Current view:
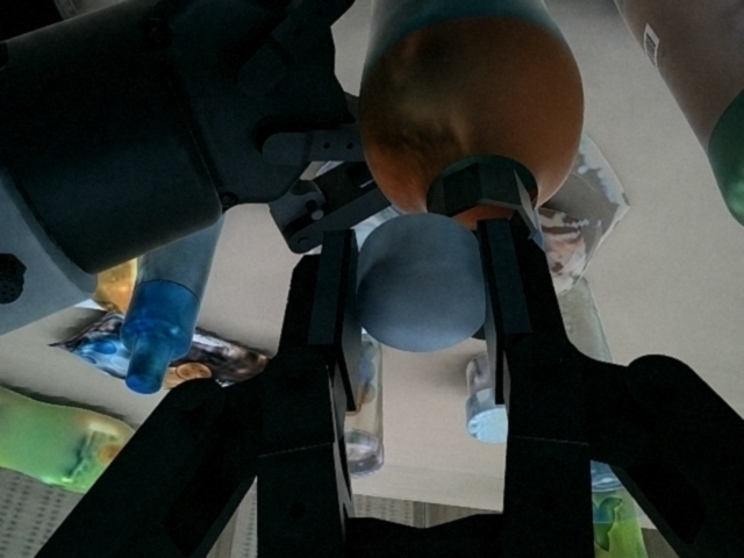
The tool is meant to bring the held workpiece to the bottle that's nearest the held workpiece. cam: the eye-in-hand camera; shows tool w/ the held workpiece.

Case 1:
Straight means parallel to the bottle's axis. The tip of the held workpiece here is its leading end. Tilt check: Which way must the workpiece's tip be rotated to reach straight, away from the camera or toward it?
The tip must be rotated 3° toward the camera.
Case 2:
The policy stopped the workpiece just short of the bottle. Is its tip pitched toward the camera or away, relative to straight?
Its tip is pitched away from the camera.
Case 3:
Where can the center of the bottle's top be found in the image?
(485, 237)
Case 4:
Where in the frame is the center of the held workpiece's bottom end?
(420, 259)
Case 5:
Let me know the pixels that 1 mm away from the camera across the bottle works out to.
3.0
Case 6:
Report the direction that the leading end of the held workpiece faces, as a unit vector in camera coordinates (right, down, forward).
[0.03, -0.69, 0.72]
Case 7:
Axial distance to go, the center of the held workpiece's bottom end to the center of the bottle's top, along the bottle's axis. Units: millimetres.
4 mm
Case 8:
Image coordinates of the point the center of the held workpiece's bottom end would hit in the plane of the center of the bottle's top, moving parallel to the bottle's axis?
(419, 249)
